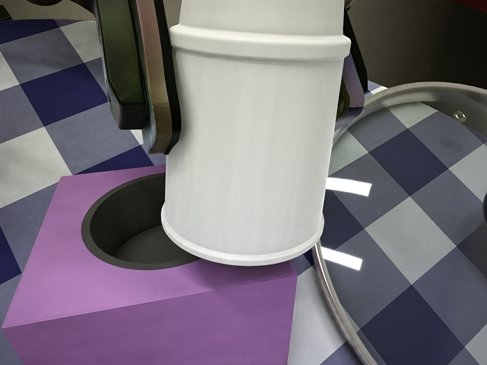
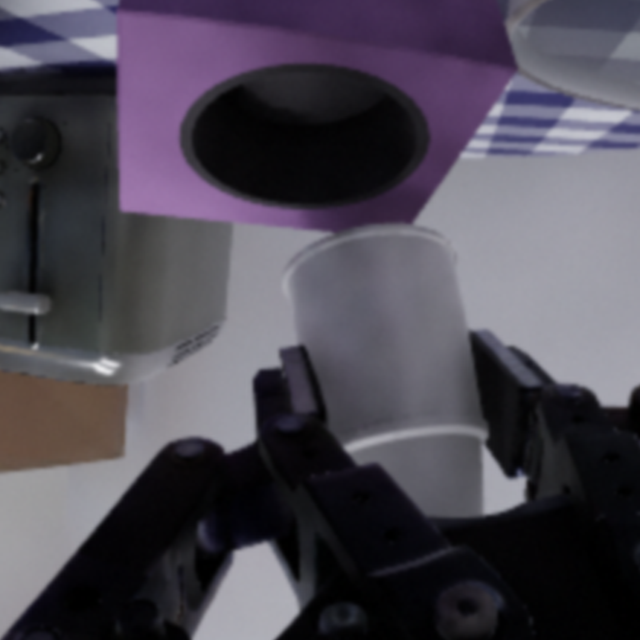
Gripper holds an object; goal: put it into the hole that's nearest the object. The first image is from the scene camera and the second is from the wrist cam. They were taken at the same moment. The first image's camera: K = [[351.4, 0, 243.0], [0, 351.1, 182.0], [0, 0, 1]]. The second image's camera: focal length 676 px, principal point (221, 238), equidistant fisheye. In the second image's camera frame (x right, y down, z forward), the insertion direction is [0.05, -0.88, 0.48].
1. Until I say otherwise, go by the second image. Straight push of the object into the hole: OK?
No. Swing the object's tail end 7 deg left and 4 deg to the far side, pivoting on its leading end. Shift the object 14.5 mm left and 33.3 mm to the near side. Then push it straight in.
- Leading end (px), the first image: (243, 215)
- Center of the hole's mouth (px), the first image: (164, 212)
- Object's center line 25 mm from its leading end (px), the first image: (249, 133)
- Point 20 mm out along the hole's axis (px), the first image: (157, 165)
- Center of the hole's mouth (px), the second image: (304, 146)
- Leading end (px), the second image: (369, 270)
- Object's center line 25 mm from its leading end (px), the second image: (386, 359)
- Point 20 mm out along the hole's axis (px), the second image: (306, 221)
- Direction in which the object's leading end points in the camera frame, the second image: [-0.05, -0.83, 0.55]
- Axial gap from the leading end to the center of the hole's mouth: 16.2 mm
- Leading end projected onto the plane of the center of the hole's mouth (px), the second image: (366, 216)
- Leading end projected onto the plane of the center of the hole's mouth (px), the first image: (243, 255)
